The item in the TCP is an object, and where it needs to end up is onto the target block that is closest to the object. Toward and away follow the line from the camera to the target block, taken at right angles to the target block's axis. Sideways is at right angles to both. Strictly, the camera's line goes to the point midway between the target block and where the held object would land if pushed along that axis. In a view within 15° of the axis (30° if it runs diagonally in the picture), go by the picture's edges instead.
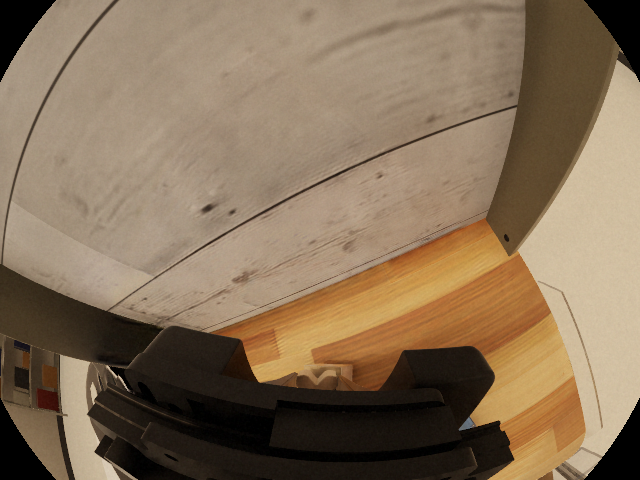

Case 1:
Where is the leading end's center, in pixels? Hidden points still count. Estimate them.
[317, 386]

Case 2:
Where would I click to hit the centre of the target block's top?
[321, 385]

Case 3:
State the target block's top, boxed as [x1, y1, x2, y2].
[301, 364, 341, 407]

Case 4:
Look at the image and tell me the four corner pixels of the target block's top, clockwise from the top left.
[303, 364], [341, 366], [340, 407], [301, 403]

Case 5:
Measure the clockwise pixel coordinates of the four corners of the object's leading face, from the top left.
[298, 368], [336, 369], [335, 403], [298, 402]

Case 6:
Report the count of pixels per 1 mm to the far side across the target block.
1.3

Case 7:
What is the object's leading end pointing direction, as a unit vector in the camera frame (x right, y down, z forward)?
[0.01, 0.37, 0.93]

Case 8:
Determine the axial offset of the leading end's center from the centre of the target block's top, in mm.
7.3 mm

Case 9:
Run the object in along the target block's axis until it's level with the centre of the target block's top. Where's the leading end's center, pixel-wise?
[321, 385]

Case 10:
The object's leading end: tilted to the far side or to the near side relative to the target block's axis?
far side

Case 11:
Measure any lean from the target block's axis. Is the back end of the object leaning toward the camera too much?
Yes

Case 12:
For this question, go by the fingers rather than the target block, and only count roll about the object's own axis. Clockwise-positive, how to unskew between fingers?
+3°

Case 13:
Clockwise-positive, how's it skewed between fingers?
-3°

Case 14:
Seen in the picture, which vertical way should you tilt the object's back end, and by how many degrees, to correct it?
Up, 11°
